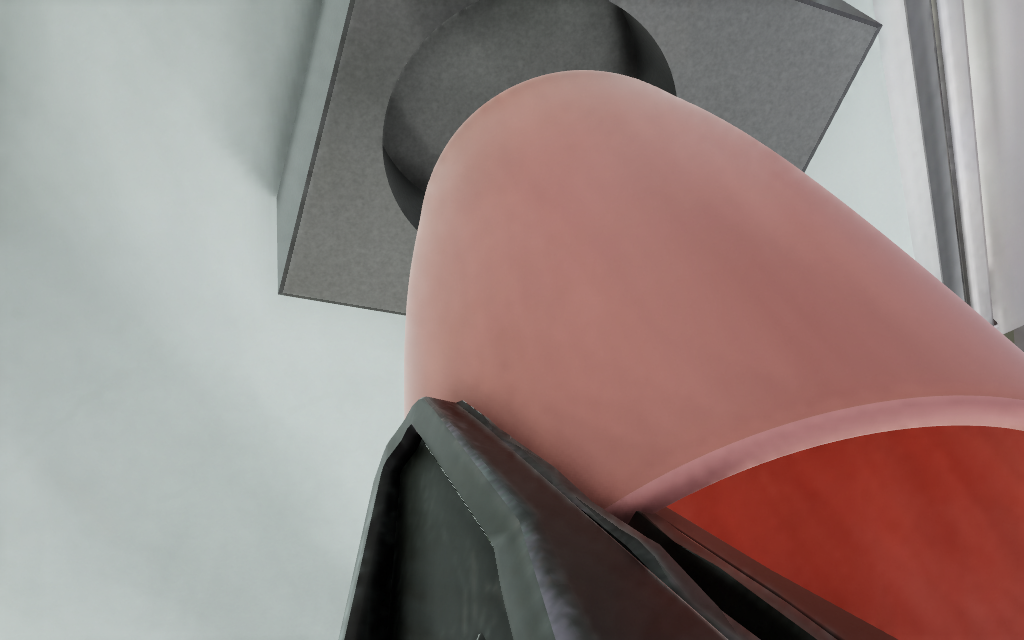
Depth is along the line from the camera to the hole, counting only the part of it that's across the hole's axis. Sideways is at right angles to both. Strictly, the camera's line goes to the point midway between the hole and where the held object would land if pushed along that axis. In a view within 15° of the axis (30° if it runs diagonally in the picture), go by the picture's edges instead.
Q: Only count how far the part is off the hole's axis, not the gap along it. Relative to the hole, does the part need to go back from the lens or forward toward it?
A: Back from the lens, 11 mm.
